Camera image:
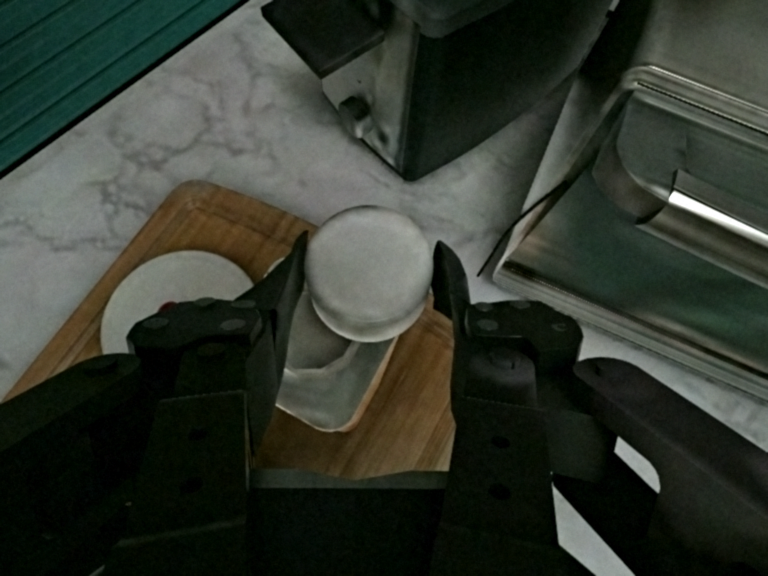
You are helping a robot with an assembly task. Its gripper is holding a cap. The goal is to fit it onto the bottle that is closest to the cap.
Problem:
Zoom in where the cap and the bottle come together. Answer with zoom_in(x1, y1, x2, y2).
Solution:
zoom_in(190, 0, 590, 400)
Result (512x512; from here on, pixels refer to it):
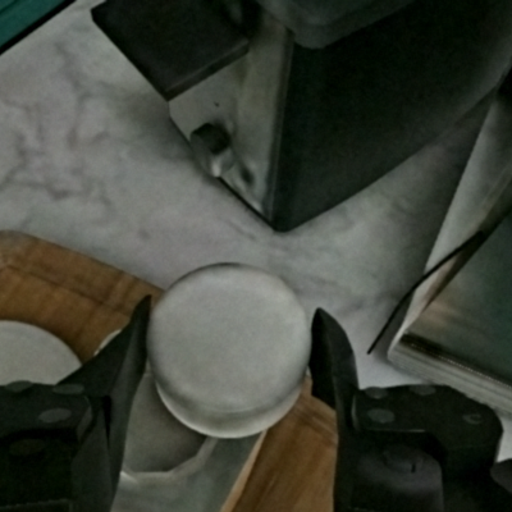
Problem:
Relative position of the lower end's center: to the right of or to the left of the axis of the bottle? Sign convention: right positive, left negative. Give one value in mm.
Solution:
23
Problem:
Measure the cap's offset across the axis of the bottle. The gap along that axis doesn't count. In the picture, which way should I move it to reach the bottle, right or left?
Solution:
left
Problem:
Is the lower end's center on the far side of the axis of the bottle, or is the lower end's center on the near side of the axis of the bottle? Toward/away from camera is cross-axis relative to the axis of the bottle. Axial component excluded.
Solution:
far side
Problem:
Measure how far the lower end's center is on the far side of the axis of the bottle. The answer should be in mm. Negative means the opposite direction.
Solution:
9
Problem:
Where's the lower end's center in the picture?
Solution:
(230, 364)
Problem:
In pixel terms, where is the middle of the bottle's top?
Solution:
(152, 412)
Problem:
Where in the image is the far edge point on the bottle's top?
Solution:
(144, 350)
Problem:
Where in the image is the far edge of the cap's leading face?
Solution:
(217, 295)
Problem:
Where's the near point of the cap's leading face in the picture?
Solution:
(243, 438)
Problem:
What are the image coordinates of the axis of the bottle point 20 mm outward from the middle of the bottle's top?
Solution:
(144, 392)
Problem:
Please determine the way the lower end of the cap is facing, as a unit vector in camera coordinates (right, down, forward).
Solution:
[-0.03, 0.31, 0.95]
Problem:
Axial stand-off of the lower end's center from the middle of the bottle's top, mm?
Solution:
4 mm
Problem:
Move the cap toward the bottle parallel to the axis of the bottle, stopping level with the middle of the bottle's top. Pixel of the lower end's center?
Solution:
(229, 368)
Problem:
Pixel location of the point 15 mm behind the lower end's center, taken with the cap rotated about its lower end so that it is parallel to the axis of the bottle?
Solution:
(230, 345)
